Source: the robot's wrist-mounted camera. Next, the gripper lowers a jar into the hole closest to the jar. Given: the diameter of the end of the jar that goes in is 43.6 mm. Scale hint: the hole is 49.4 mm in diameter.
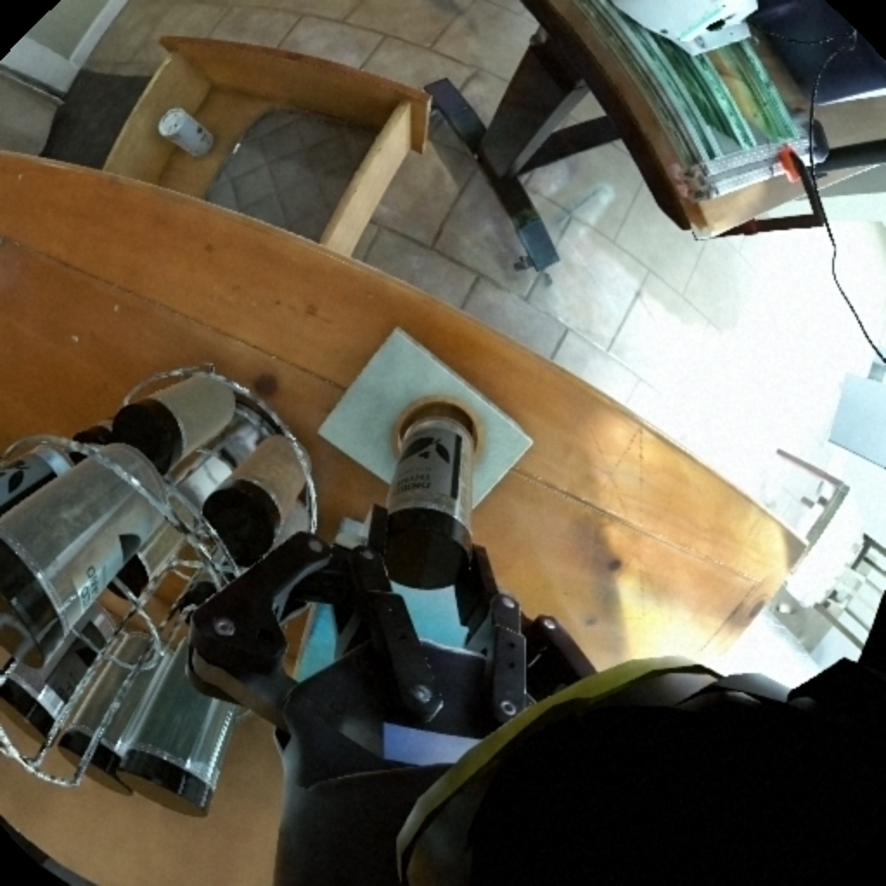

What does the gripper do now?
Swing the jar's tail end 12 degrees right and 14 degrees closer to the camera, pivoting on its leading end. Then guide it straight in.
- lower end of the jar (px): (438,445)
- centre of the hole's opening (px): (438,440)
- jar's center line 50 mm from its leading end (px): (429,501)
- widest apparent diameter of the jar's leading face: 70 px
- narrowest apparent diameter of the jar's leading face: 57 px
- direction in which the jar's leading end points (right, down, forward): [0.08, -0.57, 0.82]
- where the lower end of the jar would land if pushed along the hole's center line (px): (437,441)
